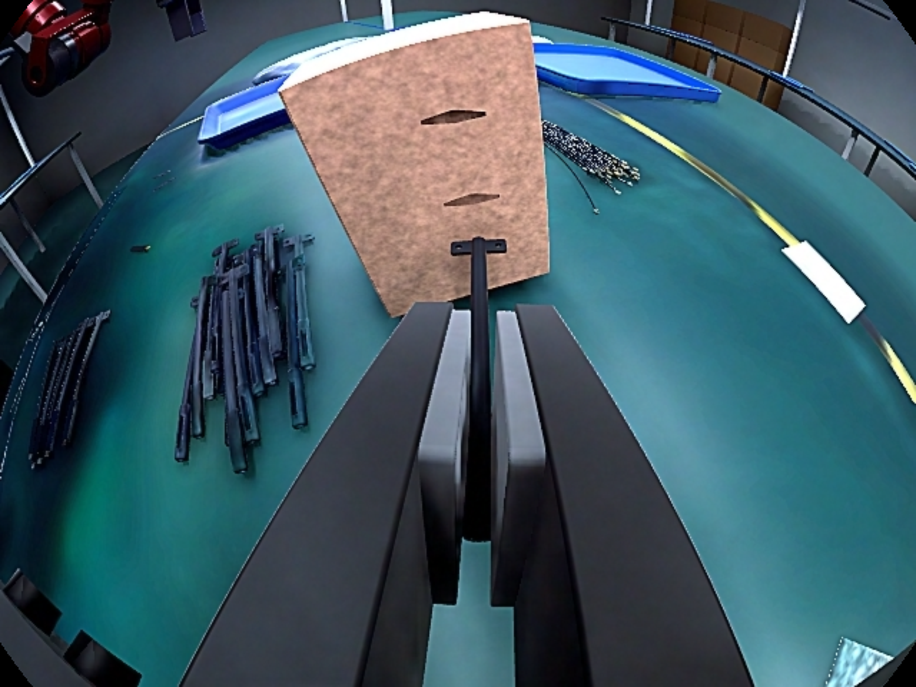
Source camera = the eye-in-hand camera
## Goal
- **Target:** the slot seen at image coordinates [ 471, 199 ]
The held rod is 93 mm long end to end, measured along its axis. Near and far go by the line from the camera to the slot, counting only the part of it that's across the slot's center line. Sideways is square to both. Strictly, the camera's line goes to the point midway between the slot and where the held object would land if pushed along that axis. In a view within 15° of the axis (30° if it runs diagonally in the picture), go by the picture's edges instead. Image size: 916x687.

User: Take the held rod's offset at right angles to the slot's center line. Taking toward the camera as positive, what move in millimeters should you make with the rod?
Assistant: 10.1 mm

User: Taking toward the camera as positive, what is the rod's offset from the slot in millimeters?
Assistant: -10.1 mm

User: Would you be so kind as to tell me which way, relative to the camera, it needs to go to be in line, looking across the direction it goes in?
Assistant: Toward the camera

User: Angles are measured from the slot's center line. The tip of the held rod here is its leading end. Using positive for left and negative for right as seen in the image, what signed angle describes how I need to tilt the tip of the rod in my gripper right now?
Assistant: 10°

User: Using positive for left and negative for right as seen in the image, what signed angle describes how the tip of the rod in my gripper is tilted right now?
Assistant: -10°

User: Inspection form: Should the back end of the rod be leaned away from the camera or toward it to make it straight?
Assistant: The back end should be leaned 12° away from the camera.

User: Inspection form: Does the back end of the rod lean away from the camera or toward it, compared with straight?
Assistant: The back end leans 12° toward the camera.
